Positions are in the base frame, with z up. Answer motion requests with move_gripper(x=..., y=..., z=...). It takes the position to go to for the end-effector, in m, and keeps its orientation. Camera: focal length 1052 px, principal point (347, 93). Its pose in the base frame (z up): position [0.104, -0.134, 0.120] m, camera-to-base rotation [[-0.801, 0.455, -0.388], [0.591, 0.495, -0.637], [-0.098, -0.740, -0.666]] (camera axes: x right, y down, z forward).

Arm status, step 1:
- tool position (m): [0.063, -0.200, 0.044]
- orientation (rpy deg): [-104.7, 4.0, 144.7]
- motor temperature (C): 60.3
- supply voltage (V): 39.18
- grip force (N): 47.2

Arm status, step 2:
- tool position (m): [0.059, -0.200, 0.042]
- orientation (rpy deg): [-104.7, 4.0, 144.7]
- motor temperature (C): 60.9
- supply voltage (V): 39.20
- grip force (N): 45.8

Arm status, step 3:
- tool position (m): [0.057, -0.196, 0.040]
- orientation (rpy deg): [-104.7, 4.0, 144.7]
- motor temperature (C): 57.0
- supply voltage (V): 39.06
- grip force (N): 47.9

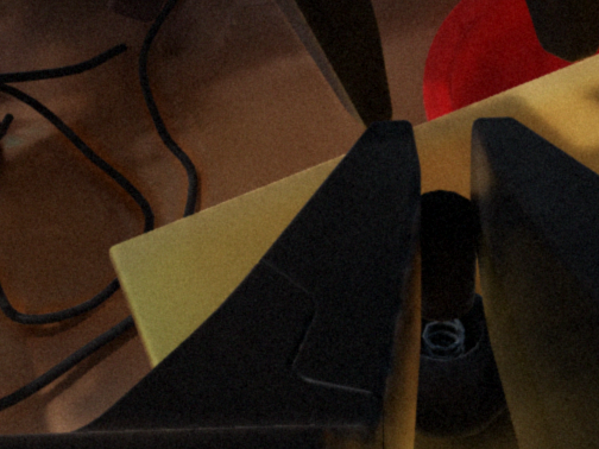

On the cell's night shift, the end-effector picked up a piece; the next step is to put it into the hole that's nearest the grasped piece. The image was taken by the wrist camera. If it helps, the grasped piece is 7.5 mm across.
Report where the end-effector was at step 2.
[0.059, -0.200, 0.042]

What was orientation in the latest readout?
[-104.7, 4.0, 144.7]
